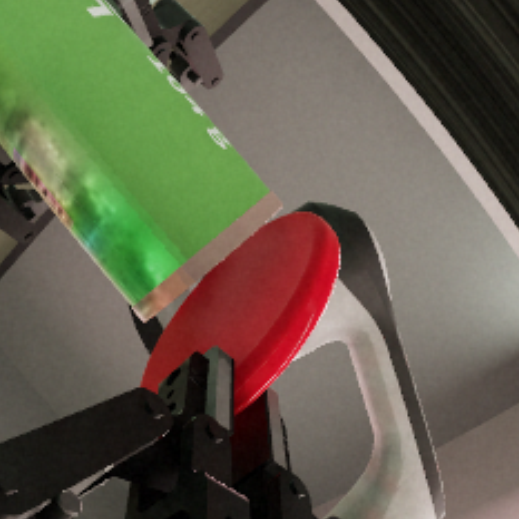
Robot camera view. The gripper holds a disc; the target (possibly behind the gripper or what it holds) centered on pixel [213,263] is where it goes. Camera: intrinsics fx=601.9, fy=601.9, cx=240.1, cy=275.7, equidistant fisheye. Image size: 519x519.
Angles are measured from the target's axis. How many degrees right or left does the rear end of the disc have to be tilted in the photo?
9.2° left.

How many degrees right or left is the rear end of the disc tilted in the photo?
9.2° right.

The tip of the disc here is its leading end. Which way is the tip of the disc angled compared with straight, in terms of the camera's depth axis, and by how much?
Toward the camera, 13.7°

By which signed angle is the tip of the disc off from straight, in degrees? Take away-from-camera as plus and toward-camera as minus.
-13.7°

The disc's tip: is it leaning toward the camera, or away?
toward

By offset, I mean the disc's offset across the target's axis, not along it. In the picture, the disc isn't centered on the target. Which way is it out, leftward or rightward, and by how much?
Leftward, 9 mm
